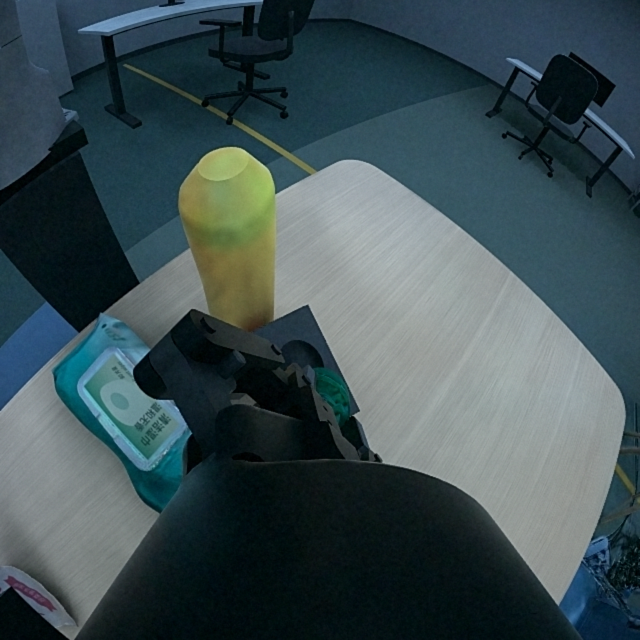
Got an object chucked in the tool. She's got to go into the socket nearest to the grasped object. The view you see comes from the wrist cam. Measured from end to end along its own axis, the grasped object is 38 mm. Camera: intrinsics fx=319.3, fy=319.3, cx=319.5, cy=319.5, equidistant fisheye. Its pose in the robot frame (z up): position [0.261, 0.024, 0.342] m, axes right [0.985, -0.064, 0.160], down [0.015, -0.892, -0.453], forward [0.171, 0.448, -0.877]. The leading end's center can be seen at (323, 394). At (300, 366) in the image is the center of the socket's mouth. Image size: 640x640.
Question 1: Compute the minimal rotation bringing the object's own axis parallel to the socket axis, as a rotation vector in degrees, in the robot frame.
[-4, 9, 5]
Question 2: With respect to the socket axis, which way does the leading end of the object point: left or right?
Right
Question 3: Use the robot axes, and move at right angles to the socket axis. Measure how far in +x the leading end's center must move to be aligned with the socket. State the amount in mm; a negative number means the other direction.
-12
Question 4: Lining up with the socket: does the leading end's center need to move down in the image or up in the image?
Up
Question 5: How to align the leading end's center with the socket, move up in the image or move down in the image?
Up
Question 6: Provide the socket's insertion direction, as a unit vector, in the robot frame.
[0.03, 0.46, -0.89]
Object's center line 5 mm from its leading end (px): (323, 397)
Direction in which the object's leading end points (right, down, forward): [0.04, -0.07, 1.00]
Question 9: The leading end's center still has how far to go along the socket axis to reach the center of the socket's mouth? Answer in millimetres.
Can't tell exactly when looking along the axis: about 13 to 37 mm. A side view would settle it.
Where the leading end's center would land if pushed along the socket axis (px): (316, 383)
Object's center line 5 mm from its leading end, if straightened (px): (325, 396)
